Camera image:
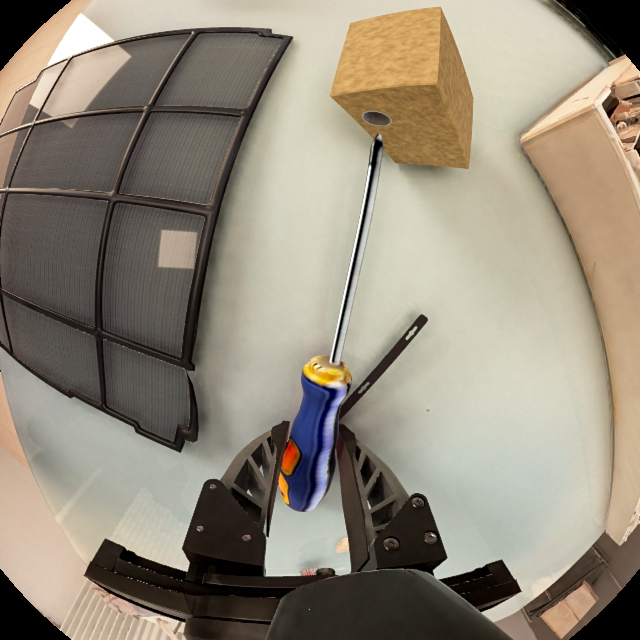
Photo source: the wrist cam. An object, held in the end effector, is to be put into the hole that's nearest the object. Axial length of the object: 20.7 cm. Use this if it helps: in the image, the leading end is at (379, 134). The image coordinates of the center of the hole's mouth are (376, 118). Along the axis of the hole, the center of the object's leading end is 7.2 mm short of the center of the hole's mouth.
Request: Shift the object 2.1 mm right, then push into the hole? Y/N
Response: No. That move goes the wrong way. Swing the object's rear end 8° to the near side, pivoting on its leading end. Move the object 2.1 mm left. Then push it straight in.

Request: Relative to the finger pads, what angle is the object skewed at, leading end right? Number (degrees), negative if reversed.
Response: 2

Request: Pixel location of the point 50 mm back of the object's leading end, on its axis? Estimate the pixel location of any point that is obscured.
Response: (356, 256)

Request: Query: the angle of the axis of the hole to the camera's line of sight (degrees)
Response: 59°

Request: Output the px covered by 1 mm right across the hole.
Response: 2.6

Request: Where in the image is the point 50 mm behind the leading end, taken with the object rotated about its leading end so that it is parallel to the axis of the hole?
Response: (354, 256)

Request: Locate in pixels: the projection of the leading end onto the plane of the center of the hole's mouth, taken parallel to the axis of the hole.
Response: (382, 119)
